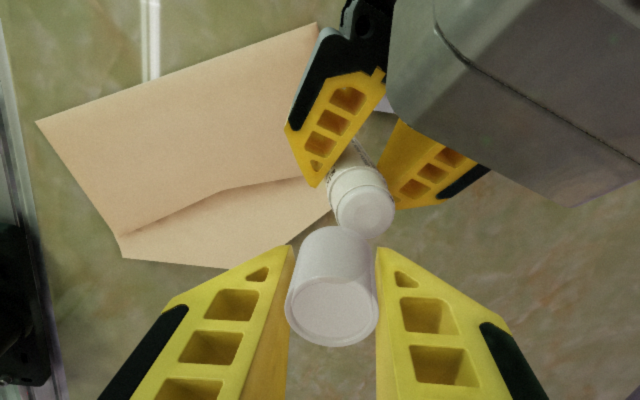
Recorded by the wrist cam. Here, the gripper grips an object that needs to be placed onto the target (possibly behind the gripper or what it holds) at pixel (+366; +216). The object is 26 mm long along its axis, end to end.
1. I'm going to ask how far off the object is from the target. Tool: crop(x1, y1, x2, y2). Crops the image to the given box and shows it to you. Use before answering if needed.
crop(260, 140, 440, 320)
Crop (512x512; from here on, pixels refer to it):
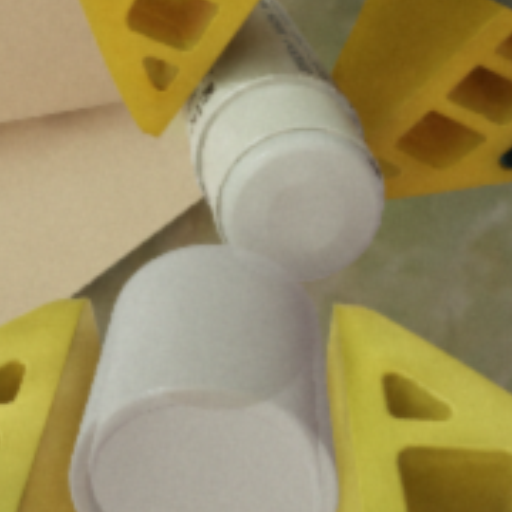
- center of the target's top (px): x=303, y=218
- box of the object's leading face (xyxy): [111, 243, 319, 414]
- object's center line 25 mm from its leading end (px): x=202, y=486
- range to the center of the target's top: 11.1 cm
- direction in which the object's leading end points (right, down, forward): [0.09, -0.42, 0.90]
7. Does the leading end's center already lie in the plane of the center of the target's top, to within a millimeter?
no
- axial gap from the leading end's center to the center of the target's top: 8.3 mm
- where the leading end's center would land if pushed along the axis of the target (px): x=209, y=295
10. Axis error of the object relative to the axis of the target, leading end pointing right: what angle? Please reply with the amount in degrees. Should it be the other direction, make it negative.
7
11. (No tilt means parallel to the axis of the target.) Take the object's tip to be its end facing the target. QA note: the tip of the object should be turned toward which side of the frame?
Left
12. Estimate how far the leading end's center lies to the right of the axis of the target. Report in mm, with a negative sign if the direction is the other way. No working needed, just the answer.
-14.1
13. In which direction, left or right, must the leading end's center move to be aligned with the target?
right
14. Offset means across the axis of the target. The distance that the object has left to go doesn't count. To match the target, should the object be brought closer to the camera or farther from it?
Closer
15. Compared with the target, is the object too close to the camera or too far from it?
Too far
